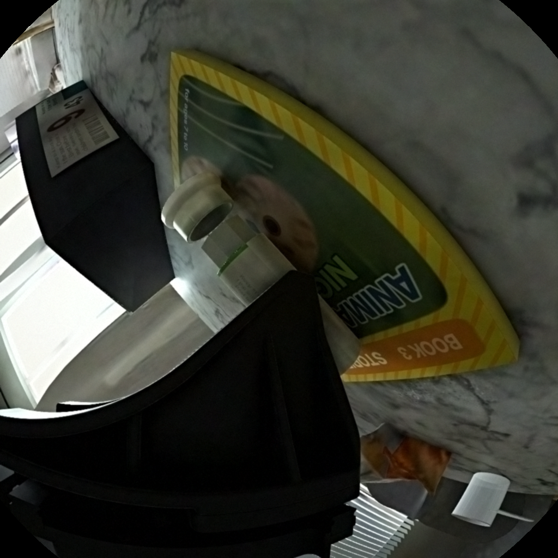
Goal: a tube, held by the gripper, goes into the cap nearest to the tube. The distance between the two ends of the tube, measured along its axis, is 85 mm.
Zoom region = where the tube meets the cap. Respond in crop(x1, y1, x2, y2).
crop(150, 160, 290, 300)
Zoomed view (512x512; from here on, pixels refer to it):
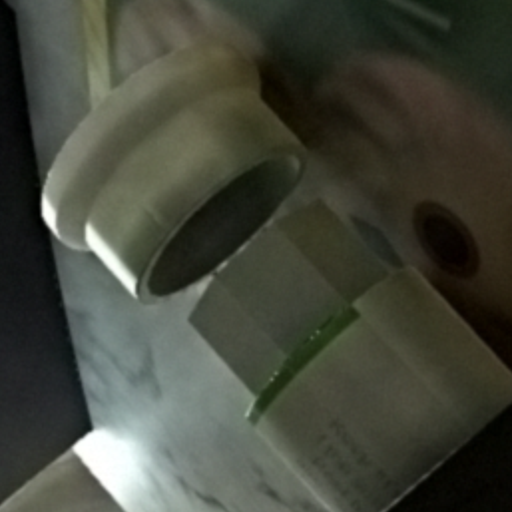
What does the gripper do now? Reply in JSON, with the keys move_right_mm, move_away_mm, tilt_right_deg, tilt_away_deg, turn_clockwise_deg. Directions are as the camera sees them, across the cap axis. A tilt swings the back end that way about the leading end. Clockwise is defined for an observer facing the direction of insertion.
{"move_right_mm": 0.0, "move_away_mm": -1.7, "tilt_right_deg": 0, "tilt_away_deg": 1, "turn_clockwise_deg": 0}
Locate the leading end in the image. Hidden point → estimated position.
(258, 264)
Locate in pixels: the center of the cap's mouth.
(224, 227)
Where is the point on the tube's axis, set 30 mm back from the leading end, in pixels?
(416, 437)
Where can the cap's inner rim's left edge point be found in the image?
(152, 295)
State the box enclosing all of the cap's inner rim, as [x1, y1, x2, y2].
[148, 155, 298, 295]
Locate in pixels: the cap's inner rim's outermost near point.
(203, 203)
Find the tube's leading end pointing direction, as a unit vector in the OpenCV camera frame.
[-0.67, -0.74, -0.05]
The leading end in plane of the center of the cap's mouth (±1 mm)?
no
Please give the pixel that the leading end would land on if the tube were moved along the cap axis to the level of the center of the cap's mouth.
(227, 229)
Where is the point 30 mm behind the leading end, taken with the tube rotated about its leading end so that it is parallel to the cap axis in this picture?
(417, 436)
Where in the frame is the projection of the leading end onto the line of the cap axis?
(256, 262)
